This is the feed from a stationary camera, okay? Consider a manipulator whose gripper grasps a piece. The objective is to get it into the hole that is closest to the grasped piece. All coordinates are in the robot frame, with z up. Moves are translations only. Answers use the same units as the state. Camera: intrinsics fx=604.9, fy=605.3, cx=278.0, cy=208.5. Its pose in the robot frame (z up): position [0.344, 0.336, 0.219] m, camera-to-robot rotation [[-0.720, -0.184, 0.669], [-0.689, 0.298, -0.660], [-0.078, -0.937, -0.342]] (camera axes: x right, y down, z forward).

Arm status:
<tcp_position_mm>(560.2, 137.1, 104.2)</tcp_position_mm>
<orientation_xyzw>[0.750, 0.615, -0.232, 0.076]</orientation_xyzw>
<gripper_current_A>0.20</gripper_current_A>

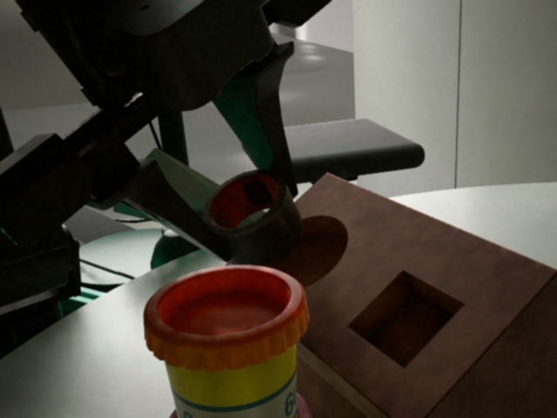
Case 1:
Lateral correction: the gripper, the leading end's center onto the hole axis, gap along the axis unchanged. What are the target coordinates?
(541.2, 134.1, 107.7)
